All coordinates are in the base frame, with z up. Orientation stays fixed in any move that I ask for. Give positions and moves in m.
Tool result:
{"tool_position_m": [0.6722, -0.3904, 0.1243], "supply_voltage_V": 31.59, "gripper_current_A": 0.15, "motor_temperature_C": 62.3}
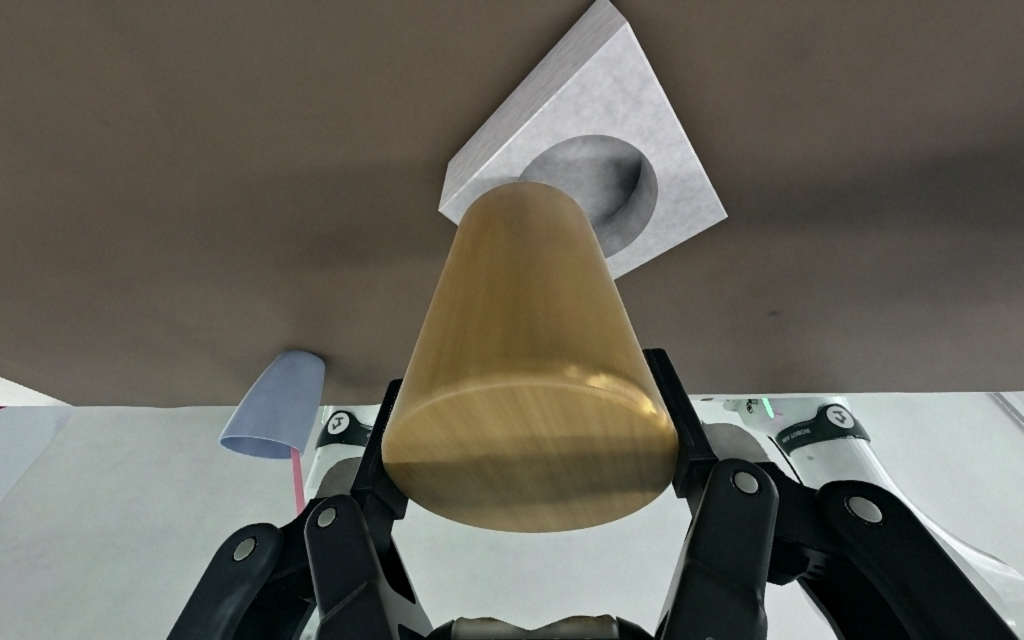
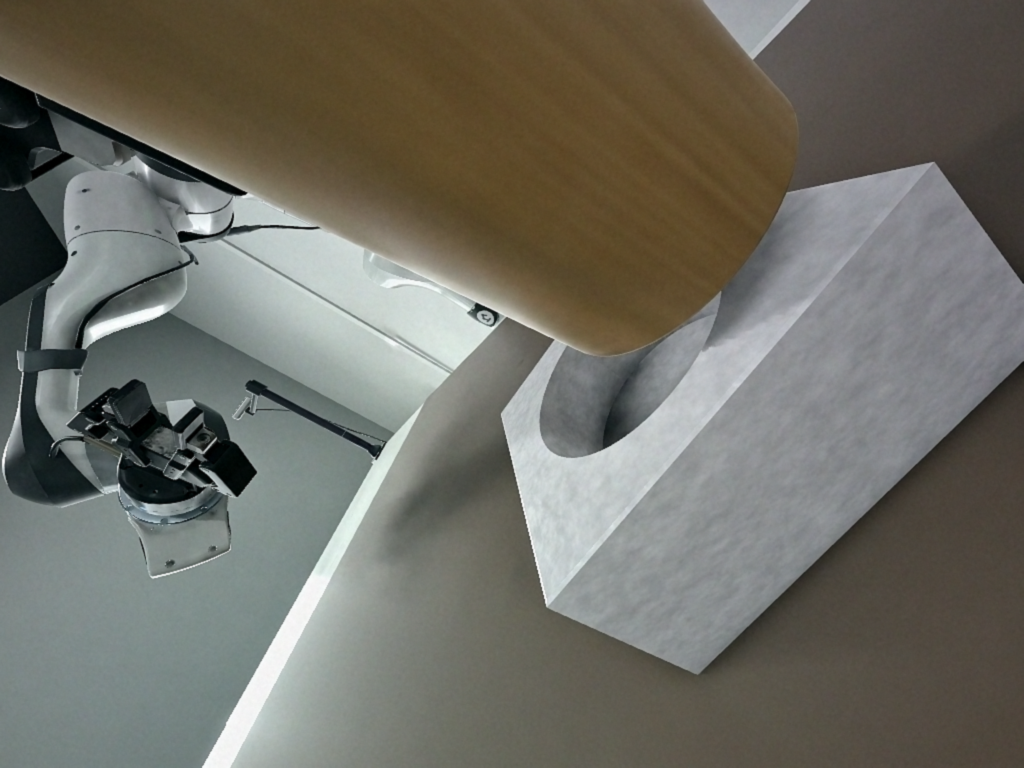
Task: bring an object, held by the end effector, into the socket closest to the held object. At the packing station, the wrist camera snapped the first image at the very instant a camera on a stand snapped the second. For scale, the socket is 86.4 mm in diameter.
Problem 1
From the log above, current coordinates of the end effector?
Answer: [0.6722, -0.3904, 0.1243]

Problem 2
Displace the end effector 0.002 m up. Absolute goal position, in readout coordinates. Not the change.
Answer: [0.6722, -0.3904, 0.1263]

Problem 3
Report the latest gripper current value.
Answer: 0.15 A
